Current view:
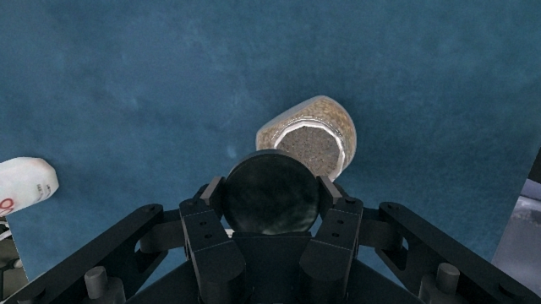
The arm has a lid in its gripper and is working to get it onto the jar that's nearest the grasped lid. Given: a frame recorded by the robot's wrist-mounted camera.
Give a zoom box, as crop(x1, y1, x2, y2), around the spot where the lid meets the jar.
crop(160, 70, 370, 280)
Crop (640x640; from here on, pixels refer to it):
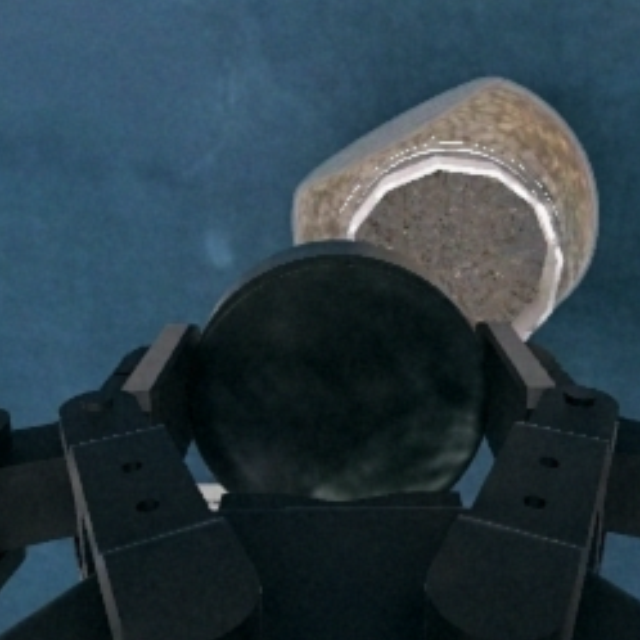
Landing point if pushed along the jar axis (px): (348, 322)
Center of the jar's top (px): (450, 272)
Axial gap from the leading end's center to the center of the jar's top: 30.0 mm
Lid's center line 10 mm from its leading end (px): (338, 394)
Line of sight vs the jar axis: 20 degrees
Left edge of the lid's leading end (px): (198, 375)
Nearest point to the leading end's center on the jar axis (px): (459, 318)

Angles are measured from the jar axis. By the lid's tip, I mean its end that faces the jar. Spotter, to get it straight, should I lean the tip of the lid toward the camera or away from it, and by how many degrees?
Toward the camera, 4°

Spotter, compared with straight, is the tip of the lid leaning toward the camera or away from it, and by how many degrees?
Away from the camera, 4°

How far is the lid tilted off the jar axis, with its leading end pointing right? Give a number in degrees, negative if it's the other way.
-6
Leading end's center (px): (337, 374)
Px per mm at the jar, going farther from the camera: 3.7

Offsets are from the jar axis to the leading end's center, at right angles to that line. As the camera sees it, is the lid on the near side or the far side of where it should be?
the far side

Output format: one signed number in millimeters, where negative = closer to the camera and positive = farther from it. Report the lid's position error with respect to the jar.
14.7
